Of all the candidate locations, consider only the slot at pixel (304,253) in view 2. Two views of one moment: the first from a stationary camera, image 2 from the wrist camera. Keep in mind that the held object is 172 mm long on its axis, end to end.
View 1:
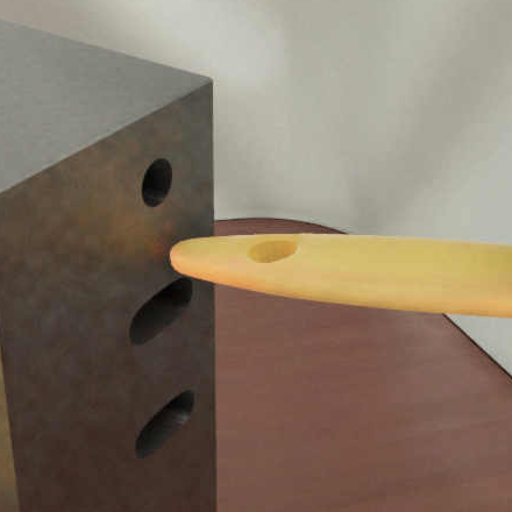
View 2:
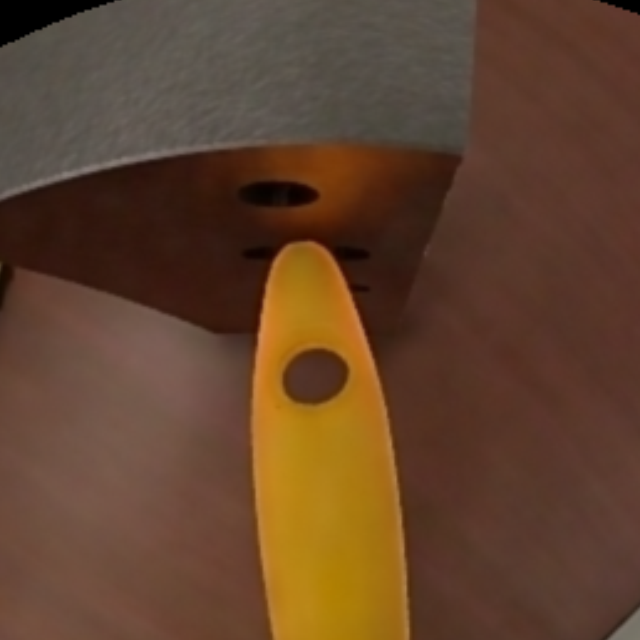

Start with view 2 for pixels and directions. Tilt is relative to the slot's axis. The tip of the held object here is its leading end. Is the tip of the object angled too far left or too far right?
Too far left

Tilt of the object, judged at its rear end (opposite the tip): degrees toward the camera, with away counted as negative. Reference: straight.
10°

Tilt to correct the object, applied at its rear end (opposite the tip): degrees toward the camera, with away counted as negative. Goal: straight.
-10°

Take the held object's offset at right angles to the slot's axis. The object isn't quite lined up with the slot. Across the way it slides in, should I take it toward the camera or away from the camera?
away

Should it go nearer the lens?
No
